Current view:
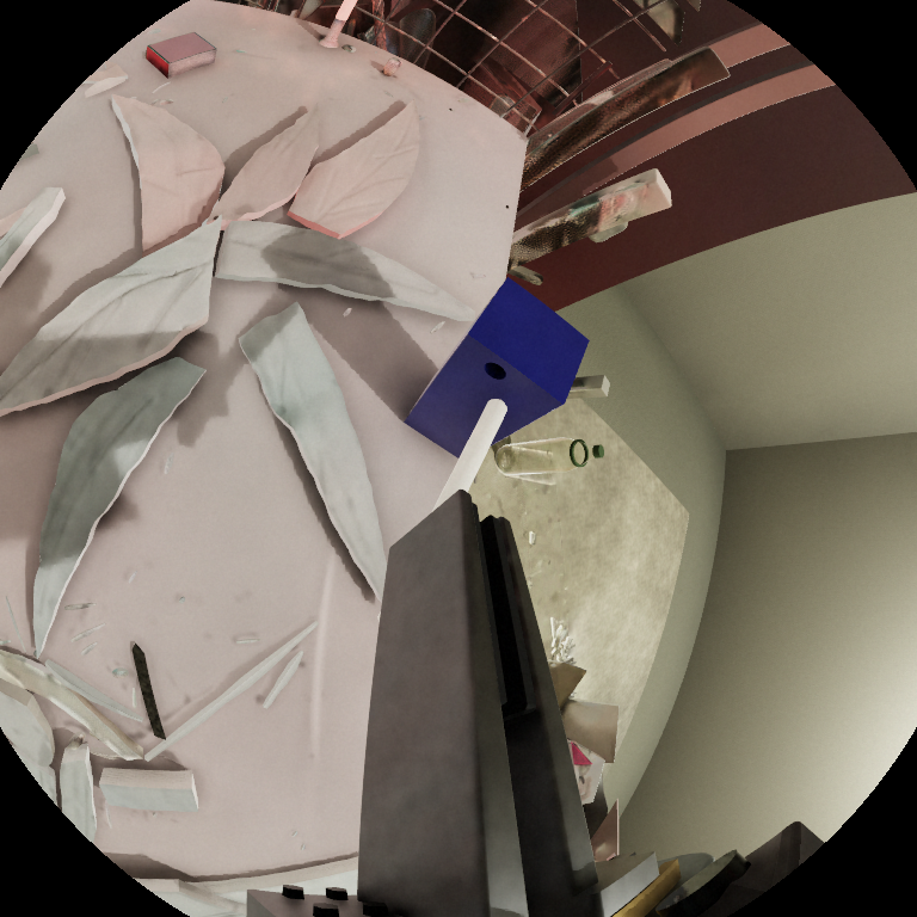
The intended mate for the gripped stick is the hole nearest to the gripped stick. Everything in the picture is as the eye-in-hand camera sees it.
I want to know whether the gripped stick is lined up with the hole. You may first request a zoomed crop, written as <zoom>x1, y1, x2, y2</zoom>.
<zoom>440, 330, 600, 490</zoom>
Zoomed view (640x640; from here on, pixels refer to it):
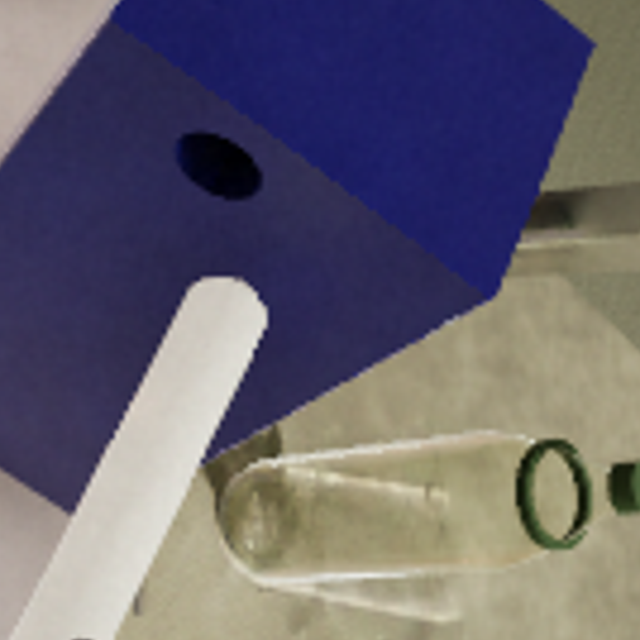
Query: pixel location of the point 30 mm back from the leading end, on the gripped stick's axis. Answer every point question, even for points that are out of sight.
(82, 599)
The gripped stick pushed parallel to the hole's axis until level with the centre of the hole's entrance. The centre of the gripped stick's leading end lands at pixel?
(255, 254)
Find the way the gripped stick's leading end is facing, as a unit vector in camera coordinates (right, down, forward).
[0.43, -0.84, 0.32]
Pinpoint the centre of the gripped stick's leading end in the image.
(235, 291)
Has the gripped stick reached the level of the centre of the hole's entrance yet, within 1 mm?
no
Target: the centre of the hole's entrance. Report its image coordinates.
(217, 166)
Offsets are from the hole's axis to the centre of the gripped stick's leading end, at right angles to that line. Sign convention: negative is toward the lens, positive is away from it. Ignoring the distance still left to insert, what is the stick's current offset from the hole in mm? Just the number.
9
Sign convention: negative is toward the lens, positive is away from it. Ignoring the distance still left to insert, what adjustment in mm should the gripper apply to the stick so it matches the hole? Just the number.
-9
